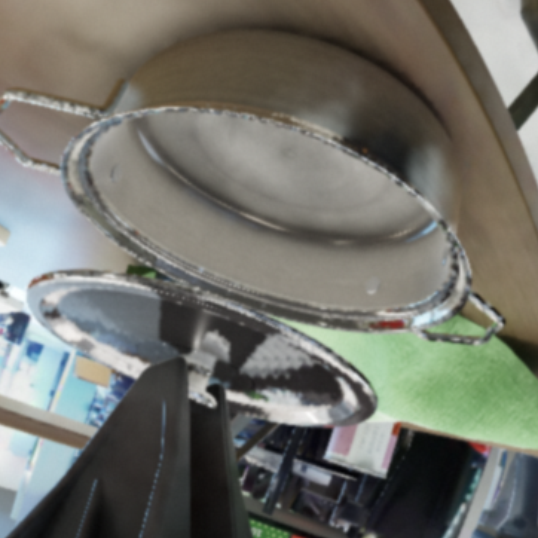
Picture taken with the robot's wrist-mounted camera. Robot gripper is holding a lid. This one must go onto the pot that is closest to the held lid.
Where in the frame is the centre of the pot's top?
(257, 251)
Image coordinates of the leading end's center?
(197, 358)
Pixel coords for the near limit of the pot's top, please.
(306, 130)
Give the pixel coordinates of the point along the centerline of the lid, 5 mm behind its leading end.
(192, 375)
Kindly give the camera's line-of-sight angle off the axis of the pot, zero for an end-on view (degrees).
67.3°
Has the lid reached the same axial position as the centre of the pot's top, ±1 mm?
No
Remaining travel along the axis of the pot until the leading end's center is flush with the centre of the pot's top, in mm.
25.4 mm
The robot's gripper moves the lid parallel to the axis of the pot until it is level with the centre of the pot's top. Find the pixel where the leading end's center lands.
(227, 275)
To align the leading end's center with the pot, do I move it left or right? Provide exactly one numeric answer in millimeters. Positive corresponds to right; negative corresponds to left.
5.1
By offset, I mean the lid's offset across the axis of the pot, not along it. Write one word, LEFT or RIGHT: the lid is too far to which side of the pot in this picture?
LEFT
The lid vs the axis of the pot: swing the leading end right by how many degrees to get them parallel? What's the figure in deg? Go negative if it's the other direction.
1.0
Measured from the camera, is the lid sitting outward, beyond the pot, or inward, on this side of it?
Outward
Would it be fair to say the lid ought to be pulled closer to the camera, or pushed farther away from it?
pulled
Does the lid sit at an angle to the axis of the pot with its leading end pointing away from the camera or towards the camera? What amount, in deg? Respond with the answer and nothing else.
Away, 6.4°
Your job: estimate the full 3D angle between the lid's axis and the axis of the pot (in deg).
6.5°
